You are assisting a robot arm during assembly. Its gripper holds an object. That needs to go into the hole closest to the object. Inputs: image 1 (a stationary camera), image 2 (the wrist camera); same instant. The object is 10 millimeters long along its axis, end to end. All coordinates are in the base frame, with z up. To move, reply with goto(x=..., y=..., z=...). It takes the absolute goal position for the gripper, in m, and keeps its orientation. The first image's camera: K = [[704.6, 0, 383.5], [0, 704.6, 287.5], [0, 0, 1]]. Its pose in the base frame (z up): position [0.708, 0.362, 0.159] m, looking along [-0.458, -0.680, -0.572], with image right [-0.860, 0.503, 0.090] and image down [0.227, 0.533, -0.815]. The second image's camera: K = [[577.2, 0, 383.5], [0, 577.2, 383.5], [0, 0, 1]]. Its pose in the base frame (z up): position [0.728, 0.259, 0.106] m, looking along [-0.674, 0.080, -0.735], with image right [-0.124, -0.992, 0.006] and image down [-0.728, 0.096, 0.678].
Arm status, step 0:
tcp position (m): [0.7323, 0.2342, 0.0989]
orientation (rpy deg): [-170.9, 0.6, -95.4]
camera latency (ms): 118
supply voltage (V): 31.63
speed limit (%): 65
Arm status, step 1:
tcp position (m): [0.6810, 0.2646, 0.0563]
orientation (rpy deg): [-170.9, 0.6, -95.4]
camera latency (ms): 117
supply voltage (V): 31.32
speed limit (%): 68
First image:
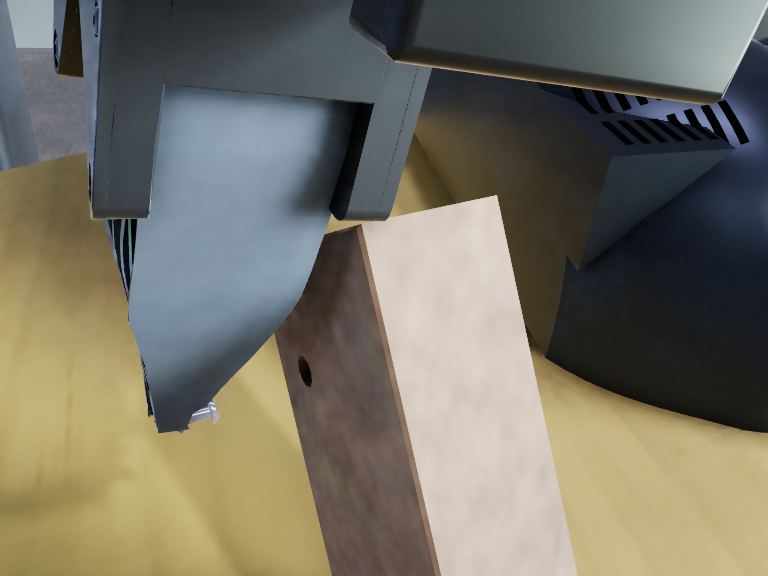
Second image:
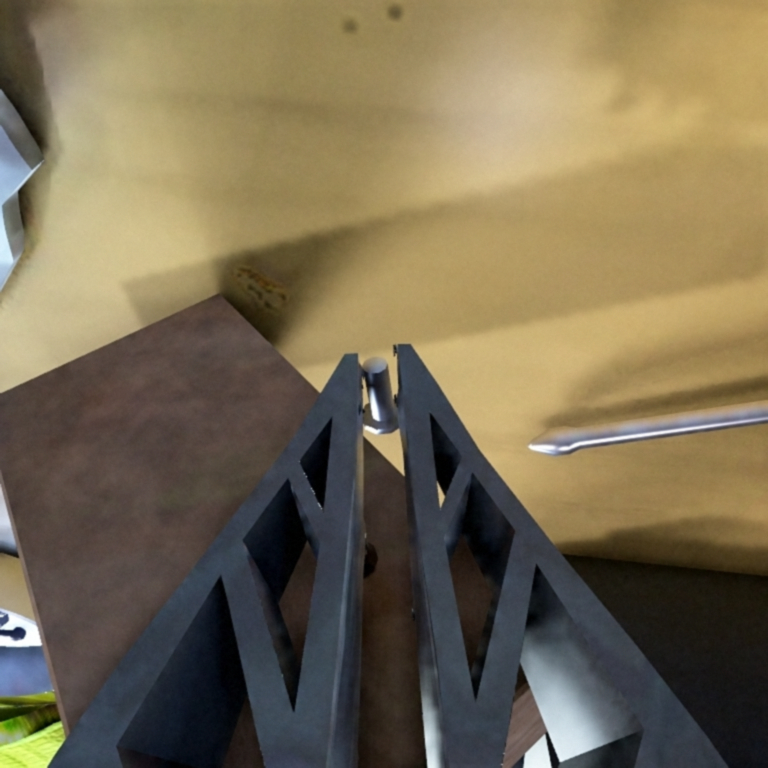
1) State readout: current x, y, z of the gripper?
[0.6810, 0.2646, 0.0563]
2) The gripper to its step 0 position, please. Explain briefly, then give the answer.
Now at [0.6810, 0.2646, 0.0563]
Move by [0.0513, -0.0304, 0.0426]
x: 0.6810 + 0.0513 = 0.7323
y: 0.2646 - 0.0304 = 0.2342
z: 0.0563 + 0.0426 = 0.0989
Answer: goto(x=0.7323, y=0.2342, z=0.0989)
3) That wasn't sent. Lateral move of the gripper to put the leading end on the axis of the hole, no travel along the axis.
goto(x=0.6810, y=0.2706, z=0.0649)
